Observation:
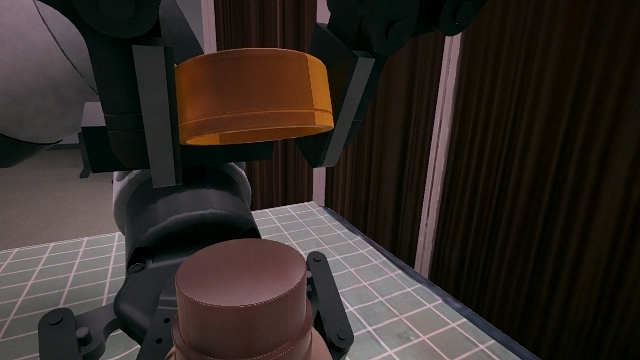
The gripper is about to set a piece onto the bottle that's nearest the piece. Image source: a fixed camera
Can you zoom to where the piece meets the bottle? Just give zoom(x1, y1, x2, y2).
zoom(60, 30, 390, 360)
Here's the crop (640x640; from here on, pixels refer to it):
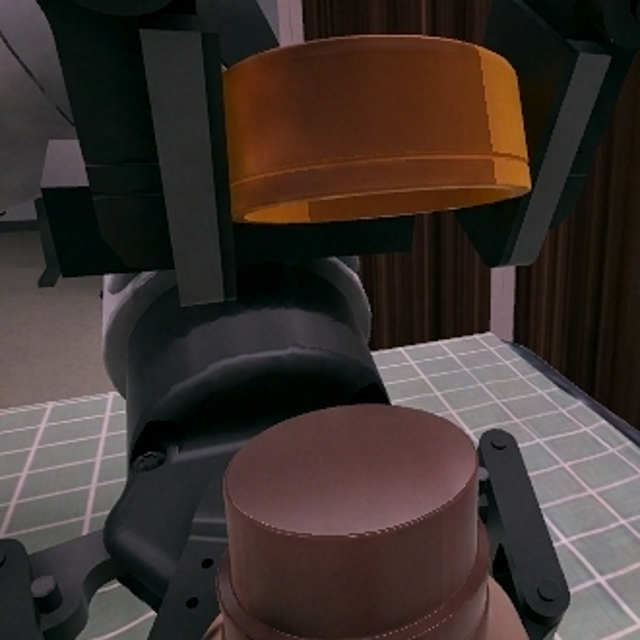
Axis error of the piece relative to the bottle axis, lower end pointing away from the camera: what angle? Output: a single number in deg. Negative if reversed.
-14.2
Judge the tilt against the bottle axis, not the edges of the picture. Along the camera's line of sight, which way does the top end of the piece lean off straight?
Away from the camera
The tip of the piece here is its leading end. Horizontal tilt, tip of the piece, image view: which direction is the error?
Right
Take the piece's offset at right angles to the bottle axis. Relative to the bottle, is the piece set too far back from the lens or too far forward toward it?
Too far back from the lens, 5.3 mm.
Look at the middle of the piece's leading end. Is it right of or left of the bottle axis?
right
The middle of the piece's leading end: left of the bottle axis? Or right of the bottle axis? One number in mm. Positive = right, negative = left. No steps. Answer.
5.0
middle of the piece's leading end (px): (384, 206)
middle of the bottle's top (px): (356, 457)
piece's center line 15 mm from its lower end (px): (370, 93)
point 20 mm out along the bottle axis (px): (350, 322)
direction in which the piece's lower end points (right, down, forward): [0.11, 0.99, 0.07]
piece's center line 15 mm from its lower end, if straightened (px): (381, 89)
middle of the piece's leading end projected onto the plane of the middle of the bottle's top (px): (390, 435)
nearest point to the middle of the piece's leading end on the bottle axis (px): (345, 214)
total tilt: 15.0°
